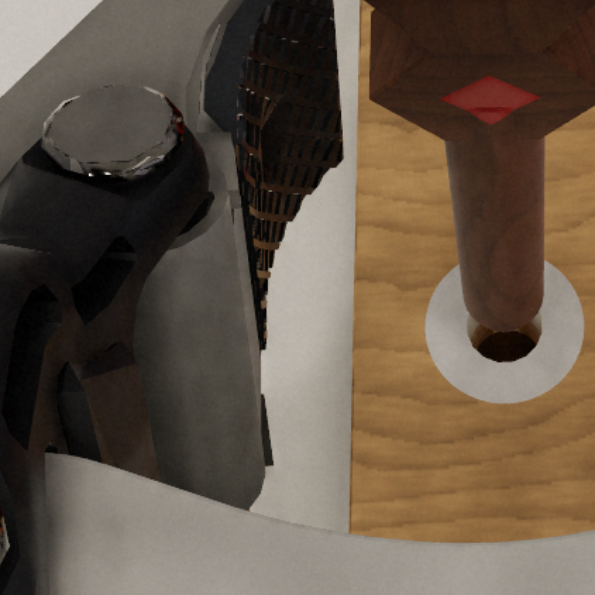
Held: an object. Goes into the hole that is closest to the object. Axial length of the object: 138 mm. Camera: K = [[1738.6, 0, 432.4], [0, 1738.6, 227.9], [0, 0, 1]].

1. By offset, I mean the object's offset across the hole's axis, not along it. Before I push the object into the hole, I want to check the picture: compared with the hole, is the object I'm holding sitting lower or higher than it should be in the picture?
lower
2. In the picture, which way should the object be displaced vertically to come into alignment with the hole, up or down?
Up
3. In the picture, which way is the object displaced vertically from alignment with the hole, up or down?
Down
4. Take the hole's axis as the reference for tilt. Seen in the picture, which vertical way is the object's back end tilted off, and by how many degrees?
Up, 4°
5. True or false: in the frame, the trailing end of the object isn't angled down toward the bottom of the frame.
True
